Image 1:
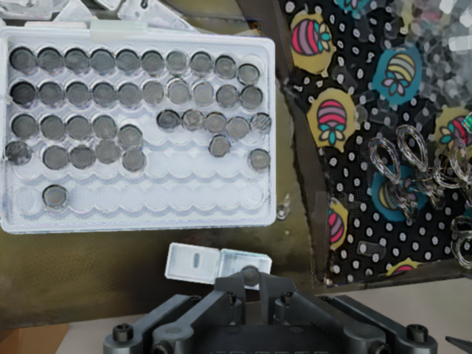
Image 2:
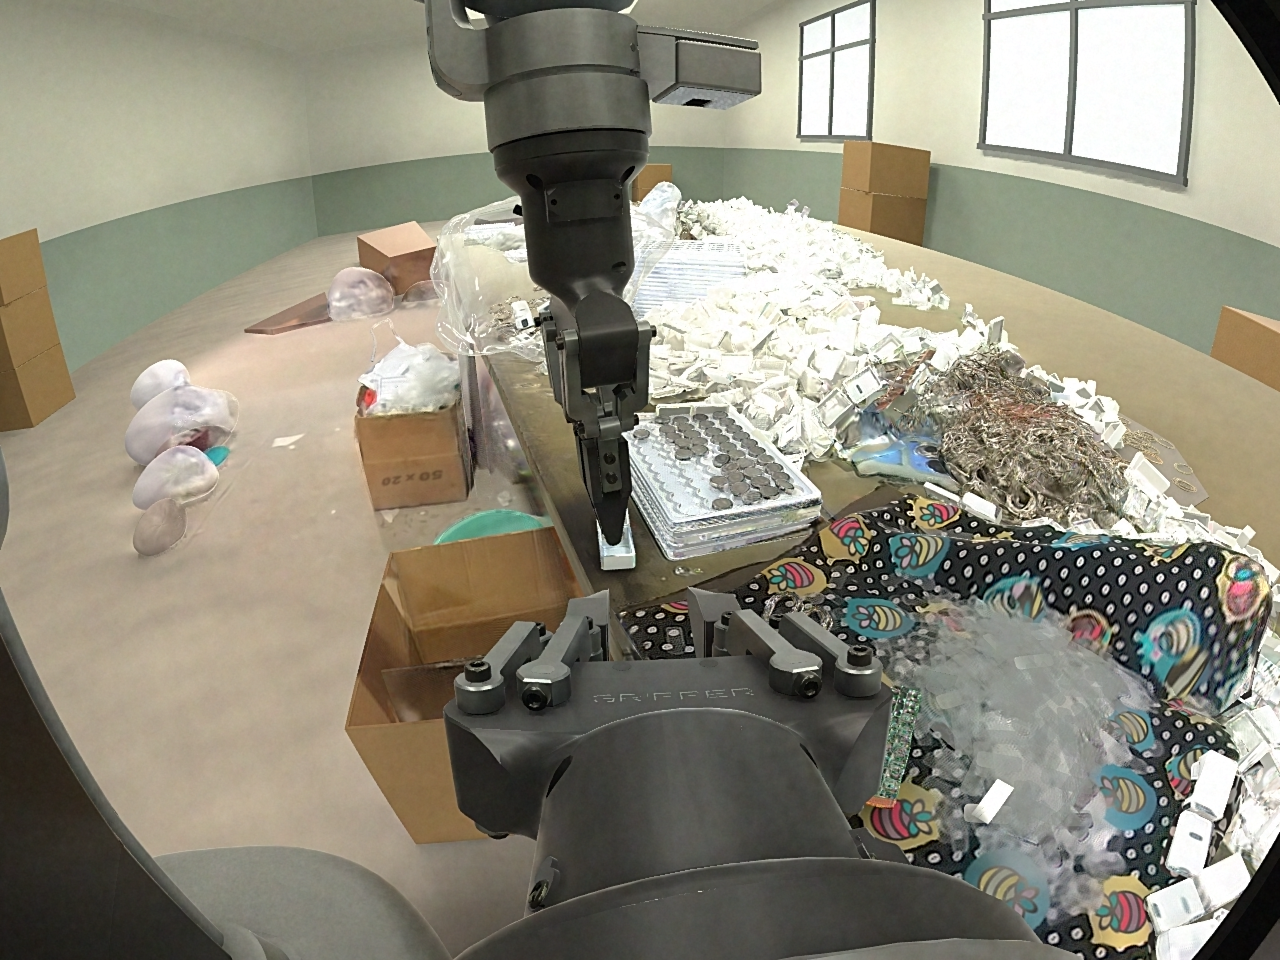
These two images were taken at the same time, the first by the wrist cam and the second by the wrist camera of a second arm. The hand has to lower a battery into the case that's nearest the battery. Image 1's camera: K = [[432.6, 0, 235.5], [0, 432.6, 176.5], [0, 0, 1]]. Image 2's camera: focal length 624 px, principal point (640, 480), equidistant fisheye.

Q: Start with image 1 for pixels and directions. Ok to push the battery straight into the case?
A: No. Tilt the battery's tail end 8° right and 4° up in the image, pivoting on its leading end. Shift the battery 2.1 mm left. Then push it straight in.
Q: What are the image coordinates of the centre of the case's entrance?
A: (244, 271)
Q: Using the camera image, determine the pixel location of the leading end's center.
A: (249, 275)
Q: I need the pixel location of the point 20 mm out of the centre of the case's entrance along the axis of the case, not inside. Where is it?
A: (252, 280)
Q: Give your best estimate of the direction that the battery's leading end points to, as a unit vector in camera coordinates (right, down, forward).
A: [-0.02, -0.09, 1.00]
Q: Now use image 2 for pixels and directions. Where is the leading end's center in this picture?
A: (614, 539)
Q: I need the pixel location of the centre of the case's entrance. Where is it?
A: (616, 541)
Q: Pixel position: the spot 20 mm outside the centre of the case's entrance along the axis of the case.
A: (615, 509)
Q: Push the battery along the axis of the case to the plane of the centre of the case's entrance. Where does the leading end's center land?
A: (614, 543)
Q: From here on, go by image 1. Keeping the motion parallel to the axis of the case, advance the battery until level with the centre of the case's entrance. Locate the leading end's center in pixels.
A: (248, 273)
